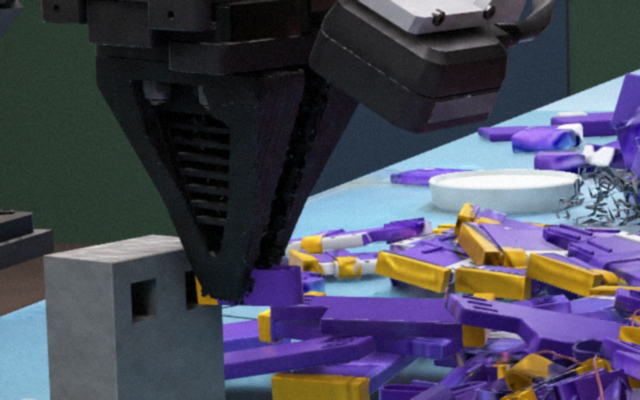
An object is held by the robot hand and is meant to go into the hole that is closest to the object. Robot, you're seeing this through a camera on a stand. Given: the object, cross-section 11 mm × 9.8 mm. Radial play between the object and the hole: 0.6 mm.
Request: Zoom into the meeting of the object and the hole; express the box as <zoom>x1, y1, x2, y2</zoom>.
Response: <zoom>170, 230, 320, 380</zoom>
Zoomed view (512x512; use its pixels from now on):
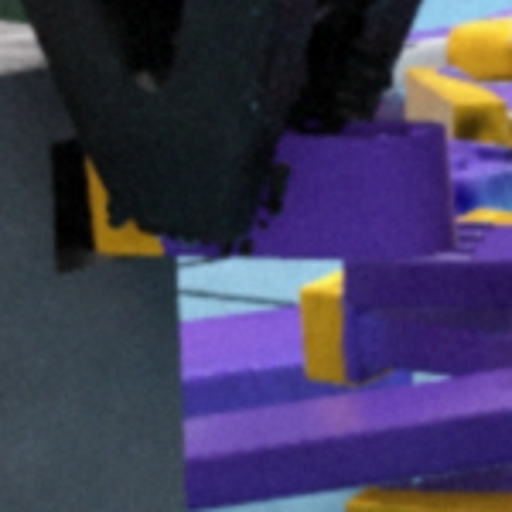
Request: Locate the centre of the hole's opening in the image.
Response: [94, 200]
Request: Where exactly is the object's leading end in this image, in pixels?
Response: [103, 185]
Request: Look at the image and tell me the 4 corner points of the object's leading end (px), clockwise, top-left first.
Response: [71, 132], [122, 120], [134, 238], [83, 251]
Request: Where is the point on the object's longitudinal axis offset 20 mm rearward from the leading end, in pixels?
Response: [267, 189]
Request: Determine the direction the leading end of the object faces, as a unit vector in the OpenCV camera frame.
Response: [-0.77, 0.01, 0.64]
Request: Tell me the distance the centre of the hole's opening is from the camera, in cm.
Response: 63.4 cm
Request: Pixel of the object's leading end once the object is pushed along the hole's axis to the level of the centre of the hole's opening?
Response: [76, 182]
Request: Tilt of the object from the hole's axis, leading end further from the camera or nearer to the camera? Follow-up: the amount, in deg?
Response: 1° further
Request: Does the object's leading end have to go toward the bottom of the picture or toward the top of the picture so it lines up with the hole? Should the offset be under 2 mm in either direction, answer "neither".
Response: neither
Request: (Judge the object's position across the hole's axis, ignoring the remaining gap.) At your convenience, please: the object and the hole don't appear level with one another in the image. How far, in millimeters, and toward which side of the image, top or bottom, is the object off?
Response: Toward the top, 1.4 mm
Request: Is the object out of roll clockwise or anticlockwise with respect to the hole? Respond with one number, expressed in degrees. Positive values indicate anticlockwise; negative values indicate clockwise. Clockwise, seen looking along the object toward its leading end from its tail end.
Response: 1
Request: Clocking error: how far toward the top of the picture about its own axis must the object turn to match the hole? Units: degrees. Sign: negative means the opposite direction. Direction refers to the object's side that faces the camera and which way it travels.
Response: 1
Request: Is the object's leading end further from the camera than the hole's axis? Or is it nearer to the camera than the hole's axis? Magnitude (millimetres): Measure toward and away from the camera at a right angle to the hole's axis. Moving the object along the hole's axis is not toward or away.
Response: 2.7 mm nearer
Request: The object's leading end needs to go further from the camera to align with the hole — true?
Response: yes
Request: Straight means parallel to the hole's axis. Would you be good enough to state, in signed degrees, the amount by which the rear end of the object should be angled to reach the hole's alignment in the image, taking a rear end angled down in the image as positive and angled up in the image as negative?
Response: +4°
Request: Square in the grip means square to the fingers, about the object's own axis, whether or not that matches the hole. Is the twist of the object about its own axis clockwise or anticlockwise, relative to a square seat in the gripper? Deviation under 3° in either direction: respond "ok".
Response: ok
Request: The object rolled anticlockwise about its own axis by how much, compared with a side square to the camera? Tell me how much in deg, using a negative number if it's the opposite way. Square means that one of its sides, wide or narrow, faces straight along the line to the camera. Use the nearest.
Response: 10
